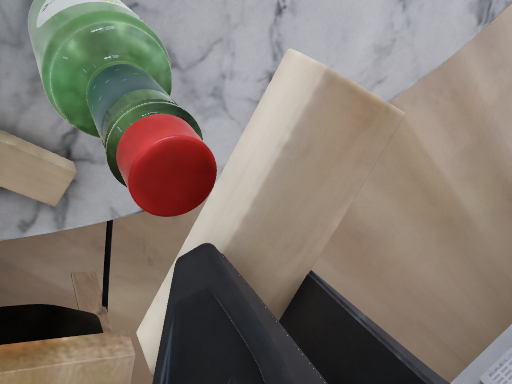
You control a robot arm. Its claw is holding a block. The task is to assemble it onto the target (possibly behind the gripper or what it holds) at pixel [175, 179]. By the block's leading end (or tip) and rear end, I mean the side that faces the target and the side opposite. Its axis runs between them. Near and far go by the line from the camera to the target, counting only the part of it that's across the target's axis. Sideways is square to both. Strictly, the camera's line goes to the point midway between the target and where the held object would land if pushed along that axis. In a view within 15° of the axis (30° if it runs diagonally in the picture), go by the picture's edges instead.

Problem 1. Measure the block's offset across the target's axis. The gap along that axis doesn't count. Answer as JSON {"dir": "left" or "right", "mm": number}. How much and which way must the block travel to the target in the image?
{"dir": "left", "mm": 9}
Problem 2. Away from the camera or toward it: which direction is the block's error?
Away from the camera.
